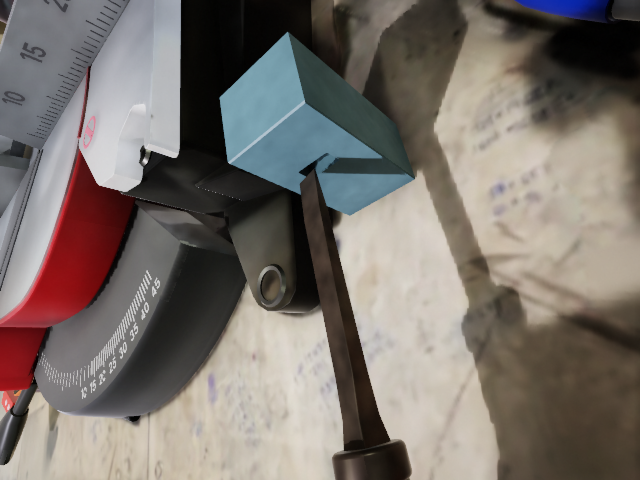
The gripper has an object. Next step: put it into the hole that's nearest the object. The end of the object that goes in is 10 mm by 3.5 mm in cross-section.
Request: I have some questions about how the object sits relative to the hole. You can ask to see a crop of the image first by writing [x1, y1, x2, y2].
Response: [230, 90, 370, 230]
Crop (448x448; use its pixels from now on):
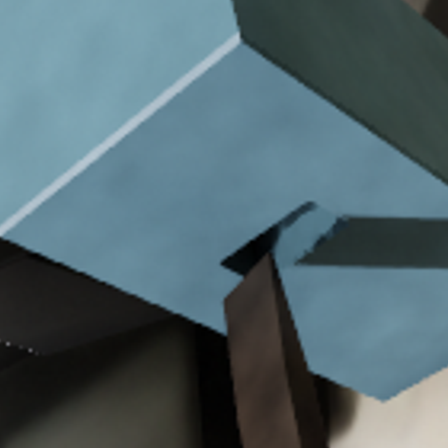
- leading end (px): (247, 277)
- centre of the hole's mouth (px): (284, 244)
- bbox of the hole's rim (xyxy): [217, 199, 351, 285]
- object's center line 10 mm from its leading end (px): (263, 352)
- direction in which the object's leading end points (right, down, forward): [-0.20, -0.89, 0.40]
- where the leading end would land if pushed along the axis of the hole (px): (238, 239)
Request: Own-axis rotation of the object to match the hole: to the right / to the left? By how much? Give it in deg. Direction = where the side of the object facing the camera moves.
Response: right, 16 deg
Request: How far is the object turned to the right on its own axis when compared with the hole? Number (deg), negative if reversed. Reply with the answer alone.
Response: -16
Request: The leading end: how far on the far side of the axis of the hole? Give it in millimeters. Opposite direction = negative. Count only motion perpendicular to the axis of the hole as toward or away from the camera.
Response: -3
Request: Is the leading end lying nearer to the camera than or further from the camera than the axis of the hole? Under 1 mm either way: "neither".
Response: nearer
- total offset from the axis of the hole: 6 mm
